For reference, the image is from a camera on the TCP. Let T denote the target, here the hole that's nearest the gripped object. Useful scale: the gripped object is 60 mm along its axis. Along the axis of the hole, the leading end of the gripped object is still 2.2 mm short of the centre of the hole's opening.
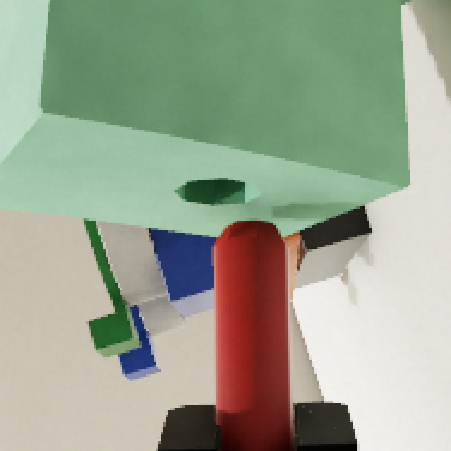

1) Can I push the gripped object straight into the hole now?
No. Move the gripped object 4.5 mm left and 9.0 mm to the near side. Then push it straight in.

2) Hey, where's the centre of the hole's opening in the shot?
(218, 192)

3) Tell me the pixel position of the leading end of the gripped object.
(250, 226)

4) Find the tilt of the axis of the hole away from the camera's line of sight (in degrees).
72°

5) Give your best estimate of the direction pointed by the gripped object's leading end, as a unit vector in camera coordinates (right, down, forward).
[-0.03, -1.00, 0.10]

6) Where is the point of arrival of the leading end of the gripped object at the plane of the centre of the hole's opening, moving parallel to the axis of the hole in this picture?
(250, 212)
